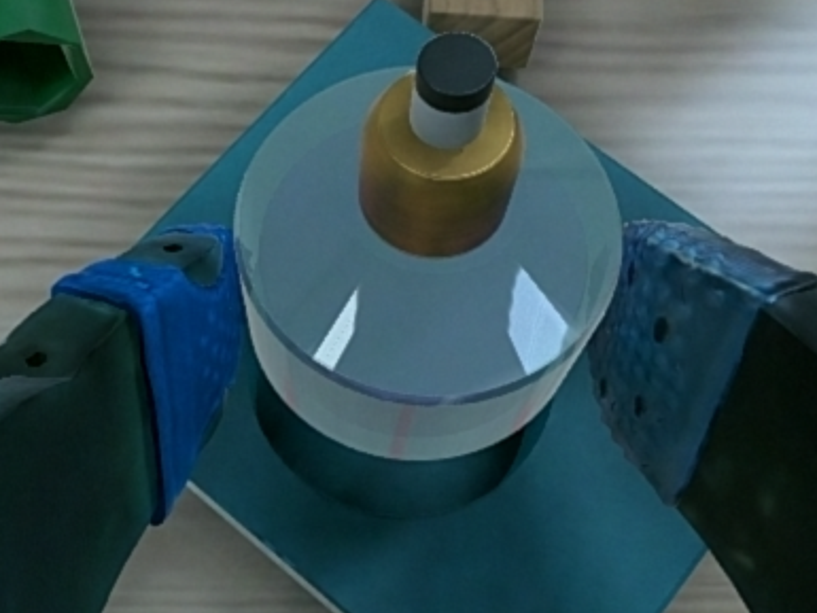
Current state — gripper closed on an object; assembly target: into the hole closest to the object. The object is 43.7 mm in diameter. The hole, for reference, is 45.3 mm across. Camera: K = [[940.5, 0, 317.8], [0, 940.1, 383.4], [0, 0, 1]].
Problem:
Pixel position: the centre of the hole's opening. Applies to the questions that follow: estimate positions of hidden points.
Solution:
[400, 362]
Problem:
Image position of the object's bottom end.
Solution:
[412, 305]
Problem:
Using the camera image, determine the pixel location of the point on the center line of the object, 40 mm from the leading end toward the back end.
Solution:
[446, 118]
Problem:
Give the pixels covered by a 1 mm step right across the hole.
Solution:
6.8
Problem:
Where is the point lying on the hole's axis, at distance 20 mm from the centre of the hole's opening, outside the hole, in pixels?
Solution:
[413, 315]
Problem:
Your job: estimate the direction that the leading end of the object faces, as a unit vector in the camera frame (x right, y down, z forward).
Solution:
[0.01, 0.36, 0.93]
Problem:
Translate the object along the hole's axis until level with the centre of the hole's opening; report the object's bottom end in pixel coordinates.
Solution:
[403, 337]
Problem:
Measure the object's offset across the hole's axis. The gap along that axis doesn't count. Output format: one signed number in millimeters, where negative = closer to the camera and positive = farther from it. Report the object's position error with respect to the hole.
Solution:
3.8
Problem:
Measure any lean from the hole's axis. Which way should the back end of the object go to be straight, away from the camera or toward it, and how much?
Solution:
Toward the camera, 5 degrees.
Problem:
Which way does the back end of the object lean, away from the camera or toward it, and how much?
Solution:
Away from the camera, 5 degrees.
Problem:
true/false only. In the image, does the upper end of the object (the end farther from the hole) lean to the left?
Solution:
true
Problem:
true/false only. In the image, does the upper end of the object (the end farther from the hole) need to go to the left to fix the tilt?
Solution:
false
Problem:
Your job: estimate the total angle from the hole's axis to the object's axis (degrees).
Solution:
5 degrees
